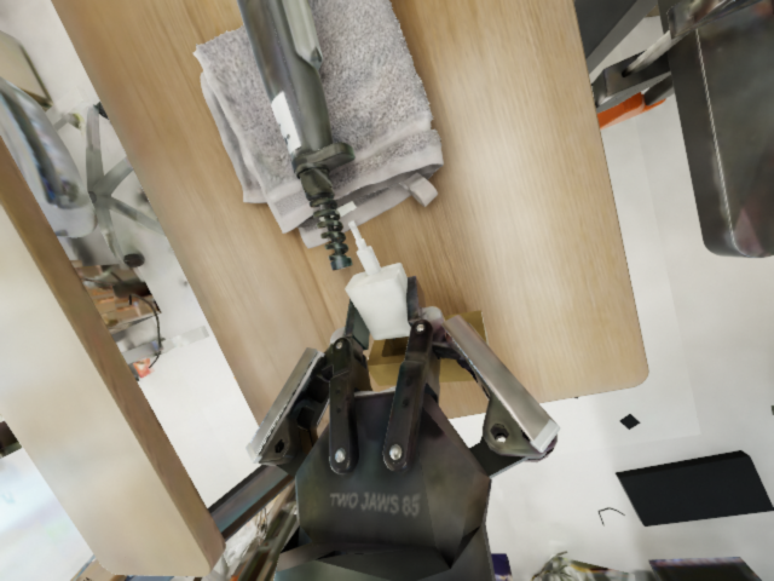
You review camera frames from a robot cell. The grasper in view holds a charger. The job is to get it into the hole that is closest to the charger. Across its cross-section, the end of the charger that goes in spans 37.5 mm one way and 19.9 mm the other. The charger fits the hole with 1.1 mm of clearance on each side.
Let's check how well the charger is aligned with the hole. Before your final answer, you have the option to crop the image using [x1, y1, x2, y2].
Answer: [320, 140, 550, 370]
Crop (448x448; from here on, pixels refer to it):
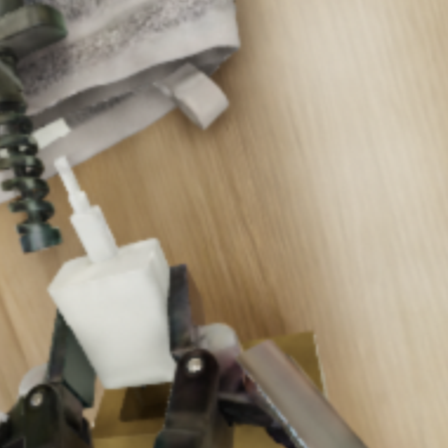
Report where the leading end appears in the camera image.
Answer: (160, 382)
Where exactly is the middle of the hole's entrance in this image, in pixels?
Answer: (166, 396)
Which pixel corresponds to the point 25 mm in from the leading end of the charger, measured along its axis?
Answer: (136, 334)
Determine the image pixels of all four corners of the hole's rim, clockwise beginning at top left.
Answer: (128, 382), (215, 369), (212, 412), (117, 422)
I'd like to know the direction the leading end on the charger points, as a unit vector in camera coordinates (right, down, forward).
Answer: [0.38, 0.80, 0.47]
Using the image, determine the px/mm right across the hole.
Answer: 2.5
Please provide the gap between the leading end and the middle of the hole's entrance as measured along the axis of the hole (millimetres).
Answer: 9.8
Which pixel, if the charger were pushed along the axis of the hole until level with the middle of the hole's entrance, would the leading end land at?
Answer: (169, 399)
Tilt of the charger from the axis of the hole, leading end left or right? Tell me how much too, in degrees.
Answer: 1 degree left
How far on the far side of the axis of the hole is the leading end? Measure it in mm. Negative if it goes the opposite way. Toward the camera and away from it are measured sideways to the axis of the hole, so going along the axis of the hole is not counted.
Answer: -2.4
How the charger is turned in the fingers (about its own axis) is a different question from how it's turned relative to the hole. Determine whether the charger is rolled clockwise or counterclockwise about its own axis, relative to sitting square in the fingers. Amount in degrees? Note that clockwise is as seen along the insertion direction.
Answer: 7 degrees clockwise
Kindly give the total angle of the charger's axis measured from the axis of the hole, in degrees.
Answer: 2
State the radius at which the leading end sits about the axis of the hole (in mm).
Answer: 2.4
